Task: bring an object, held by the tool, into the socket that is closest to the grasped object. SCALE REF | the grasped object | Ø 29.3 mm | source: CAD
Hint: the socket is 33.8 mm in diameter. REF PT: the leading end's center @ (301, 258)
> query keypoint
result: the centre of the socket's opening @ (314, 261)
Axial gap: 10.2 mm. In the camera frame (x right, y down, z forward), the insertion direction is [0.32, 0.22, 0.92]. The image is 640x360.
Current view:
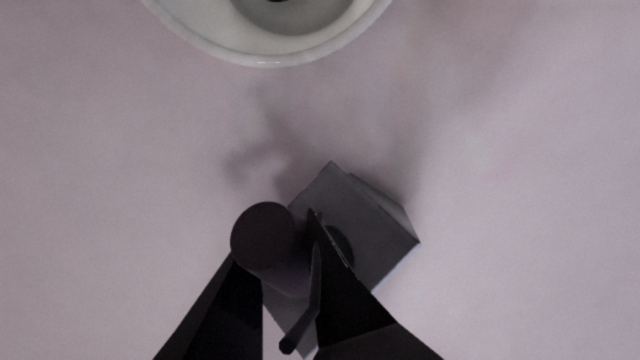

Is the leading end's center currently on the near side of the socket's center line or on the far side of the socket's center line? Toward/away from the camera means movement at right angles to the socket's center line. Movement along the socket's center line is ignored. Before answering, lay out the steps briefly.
Leading end at (301, 258), socket at (314, 261)
Gap along the axis ≈ 10.2 mm
Pushed straight in, it lands at (309, 258)
Its miss has a component of 4.6 px to the far side
Scale that way ≈ 2.24 px/mm
Offset = 4.6 / 2.24 = 2.1 mm
Answer: far side
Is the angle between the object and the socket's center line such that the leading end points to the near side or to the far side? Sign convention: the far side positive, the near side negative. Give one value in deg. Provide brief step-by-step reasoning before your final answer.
Leading end at (301, 258)
30 mm back along its center line: (267, 238)
If it were straight, that would be at (264, 259)
The difference has a component of 2.3 px to the near side
At about 2.91 px/mm, that's 2.3 / 2.91 = 0.8 mm
Its tail end leans asin(0.8 / 30) = 2° that way, so its leading end points to the far side
Answer: 2
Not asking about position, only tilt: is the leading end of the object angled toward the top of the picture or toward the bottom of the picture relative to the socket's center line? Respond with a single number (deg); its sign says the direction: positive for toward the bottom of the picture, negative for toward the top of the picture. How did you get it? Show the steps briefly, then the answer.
Leading end at (301, 258)
30 mm back along its center line: (267, 238)
If it were straight, that would be at (264, 259)
The difference has a component of 20.9 px toward the top of the picture
At about 3.31 px/mm, that's 20.9 / 3.31 = 6.3 mm
Its tail end leans asin(6.3 / 30) = 12° that way, so its leading end points toward the bottom of the picture
Answer: 12
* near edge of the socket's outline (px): (354, 260)
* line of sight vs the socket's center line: 19°
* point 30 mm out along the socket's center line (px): (284, 263)
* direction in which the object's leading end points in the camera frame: [0.29, 0.42, 0.86]
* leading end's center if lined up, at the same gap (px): (306, 262)
